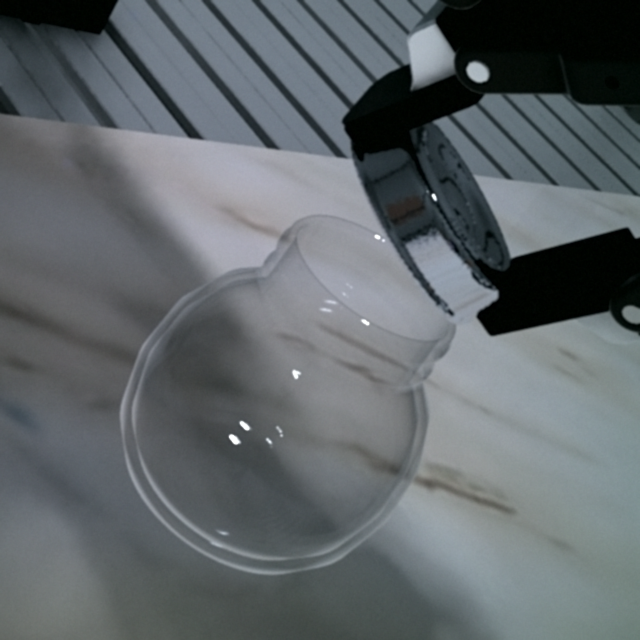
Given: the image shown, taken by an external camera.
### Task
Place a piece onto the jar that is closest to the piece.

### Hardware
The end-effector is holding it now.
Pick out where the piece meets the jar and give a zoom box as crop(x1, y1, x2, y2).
crop(190, 30, 560, 400)
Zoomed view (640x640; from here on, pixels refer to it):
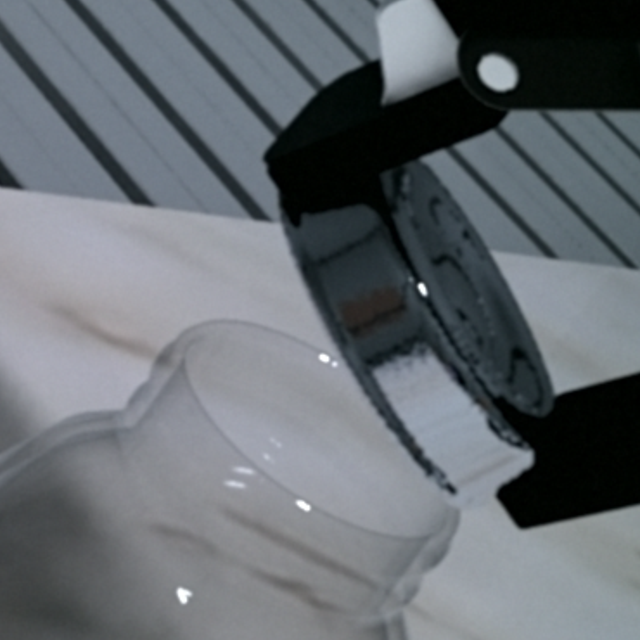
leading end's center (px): (381, 340)
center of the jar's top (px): (321, 428)
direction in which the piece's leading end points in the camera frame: [-0.83, 0.46, 0.32]
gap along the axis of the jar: 16 mm
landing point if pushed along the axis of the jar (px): (320, 427)
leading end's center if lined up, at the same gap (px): (383, 341)

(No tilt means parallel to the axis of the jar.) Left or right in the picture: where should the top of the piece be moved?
Left
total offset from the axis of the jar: 0 mm
